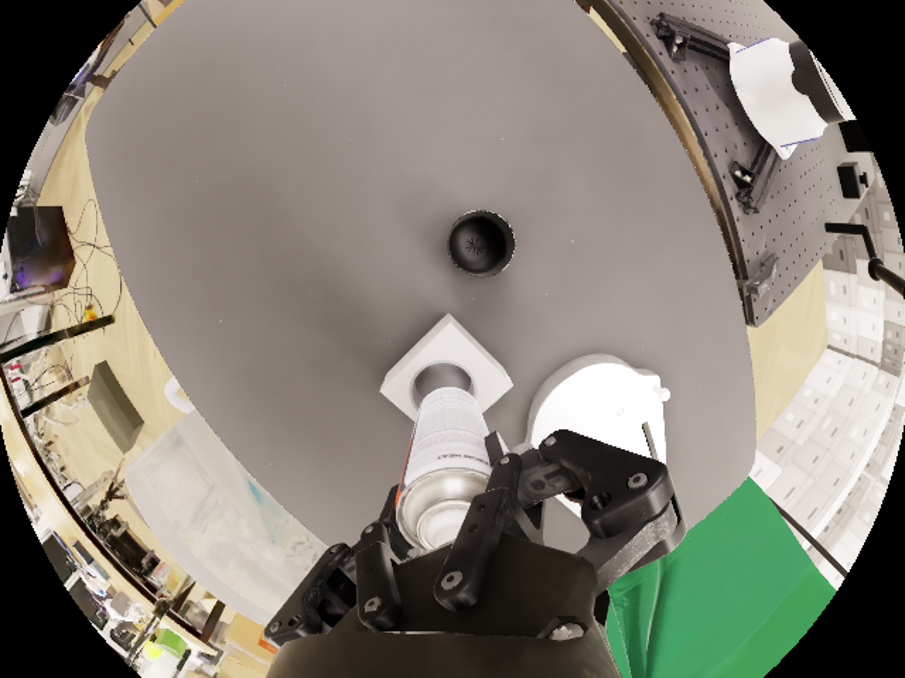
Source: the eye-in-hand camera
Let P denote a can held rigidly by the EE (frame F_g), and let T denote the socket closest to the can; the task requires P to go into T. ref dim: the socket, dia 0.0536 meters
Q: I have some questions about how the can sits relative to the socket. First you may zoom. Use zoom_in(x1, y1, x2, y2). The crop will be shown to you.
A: zoom_in(290, 310, 600, 620)
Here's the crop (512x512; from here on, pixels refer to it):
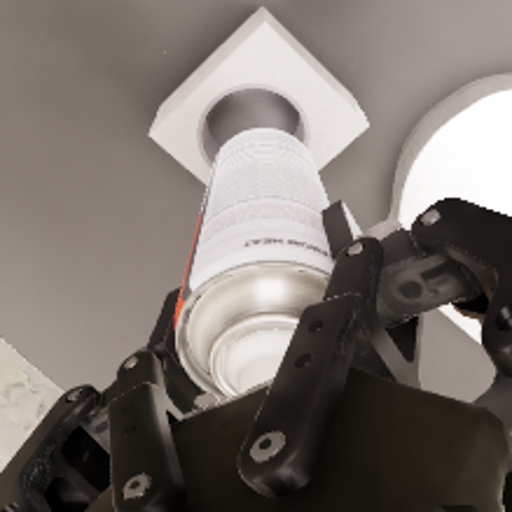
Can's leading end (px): (263, 175)
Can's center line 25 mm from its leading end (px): (264, 193)
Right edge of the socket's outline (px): (305, 133)
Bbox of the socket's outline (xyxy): [201, 88, 305, 181]
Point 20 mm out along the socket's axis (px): (254, 153)
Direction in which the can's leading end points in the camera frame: [-0.02, -0.09, 1.00]
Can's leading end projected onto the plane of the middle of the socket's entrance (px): (262, 165)

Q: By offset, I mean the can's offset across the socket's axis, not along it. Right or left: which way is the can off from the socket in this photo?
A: It's off to the right.

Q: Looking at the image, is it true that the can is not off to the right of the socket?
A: No

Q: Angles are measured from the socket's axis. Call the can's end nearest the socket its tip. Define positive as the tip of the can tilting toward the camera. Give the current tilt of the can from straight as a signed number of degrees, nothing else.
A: -9

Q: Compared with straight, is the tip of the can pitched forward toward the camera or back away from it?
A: The tip is pitched back away from the camera.

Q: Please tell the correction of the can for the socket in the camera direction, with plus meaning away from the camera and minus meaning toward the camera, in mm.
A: -17.2 mm
